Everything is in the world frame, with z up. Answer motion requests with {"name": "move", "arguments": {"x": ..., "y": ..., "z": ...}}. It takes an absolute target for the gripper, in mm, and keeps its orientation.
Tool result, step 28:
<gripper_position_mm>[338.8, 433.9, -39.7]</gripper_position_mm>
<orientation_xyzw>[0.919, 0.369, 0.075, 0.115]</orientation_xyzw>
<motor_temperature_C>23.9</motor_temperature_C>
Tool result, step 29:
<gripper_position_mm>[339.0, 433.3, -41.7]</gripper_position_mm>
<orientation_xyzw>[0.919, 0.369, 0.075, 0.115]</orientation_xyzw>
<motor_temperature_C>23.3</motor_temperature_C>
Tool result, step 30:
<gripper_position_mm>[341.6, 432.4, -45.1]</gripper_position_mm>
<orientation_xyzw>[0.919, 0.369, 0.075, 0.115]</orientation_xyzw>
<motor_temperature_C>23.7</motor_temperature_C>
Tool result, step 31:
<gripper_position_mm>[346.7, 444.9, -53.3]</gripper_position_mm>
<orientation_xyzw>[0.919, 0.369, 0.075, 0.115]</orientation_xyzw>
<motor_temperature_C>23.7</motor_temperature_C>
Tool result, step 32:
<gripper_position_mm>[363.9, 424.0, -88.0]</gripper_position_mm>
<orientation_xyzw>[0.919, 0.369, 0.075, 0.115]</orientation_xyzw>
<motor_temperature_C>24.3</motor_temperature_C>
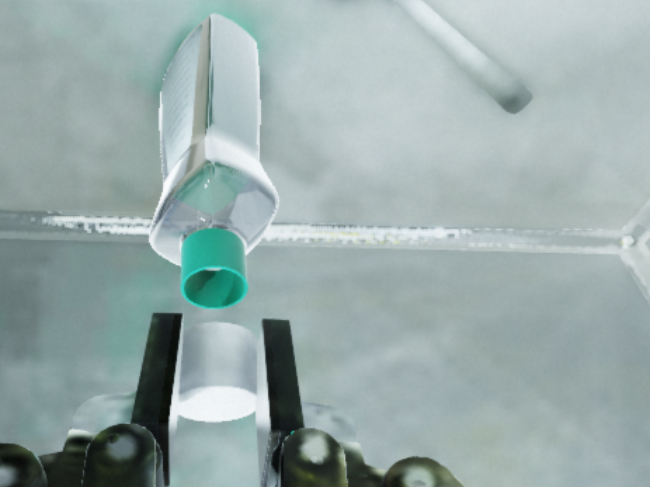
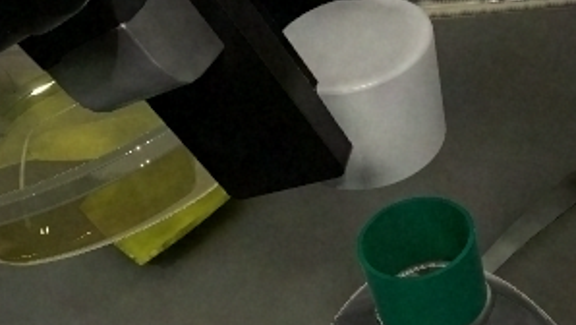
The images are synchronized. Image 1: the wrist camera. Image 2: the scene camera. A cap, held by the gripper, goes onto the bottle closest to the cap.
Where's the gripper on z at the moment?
-88.0 mm
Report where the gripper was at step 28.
[338.8, 433.9, -39.7]
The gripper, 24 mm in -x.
{"name": "move", "arguments": {"x": 339.9, "y": 424.0, "z": -88.0}}
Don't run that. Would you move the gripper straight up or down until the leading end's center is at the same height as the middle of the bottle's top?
{"name": "move", "arguments": {"x": 363.9, "y": 424.0, "z": -110.0}}
